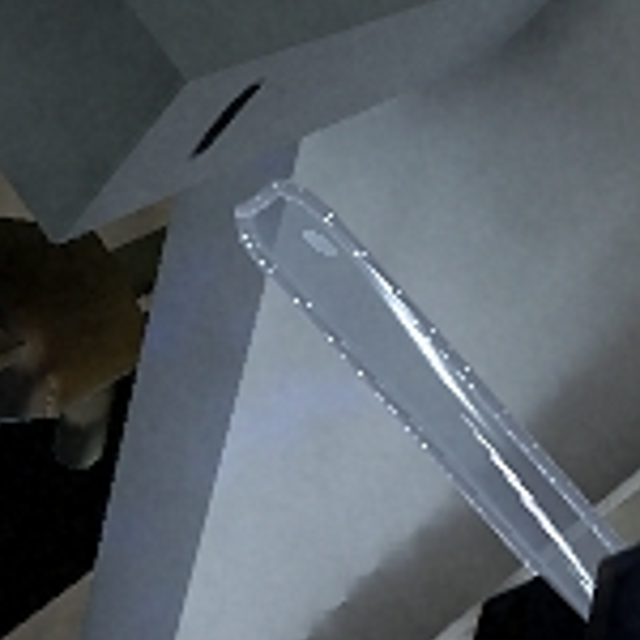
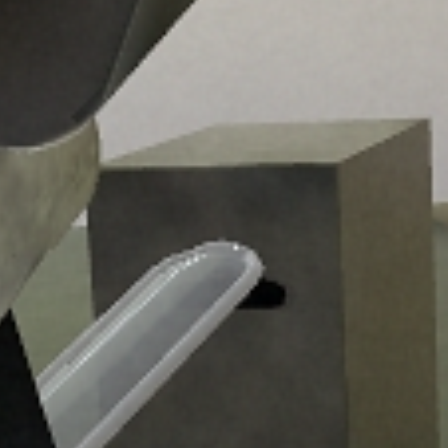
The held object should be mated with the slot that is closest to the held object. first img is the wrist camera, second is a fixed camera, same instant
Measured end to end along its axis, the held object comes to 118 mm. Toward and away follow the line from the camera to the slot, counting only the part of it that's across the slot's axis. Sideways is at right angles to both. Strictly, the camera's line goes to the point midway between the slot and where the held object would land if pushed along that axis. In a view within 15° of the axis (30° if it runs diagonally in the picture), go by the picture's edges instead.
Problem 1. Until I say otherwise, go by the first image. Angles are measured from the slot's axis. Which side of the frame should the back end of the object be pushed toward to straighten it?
Left
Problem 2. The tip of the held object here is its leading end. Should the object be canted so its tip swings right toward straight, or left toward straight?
Right
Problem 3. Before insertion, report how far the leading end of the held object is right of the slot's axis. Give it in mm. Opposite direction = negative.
-1.9
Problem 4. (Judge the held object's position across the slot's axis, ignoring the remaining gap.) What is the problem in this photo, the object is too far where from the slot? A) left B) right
A
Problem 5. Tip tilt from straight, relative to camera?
19° toward the camera.
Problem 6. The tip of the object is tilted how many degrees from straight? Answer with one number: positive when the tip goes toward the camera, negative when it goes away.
+19°
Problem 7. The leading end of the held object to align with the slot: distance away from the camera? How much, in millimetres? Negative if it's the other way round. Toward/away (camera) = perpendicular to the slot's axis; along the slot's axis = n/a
+5.9
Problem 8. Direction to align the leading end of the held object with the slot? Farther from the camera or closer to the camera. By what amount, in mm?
5.9 mm farther
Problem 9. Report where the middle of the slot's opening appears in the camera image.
(223, 121)
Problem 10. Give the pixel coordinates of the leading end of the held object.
(252, 195)
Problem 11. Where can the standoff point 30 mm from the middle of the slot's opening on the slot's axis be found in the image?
(418, 376)
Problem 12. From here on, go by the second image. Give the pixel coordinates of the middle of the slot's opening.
(228, 292)
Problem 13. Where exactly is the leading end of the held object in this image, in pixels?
(226, 249)
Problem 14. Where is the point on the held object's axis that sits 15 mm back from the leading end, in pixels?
(150, 326)
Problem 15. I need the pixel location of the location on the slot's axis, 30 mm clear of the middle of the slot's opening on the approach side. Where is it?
(120, 358)
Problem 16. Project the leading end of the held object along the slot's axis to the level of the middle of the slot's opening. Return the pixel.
(253, 234)
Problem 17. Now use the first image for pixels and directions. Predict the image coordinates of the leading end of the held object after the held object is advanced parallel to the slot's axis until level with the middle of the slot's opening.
(195, 119)
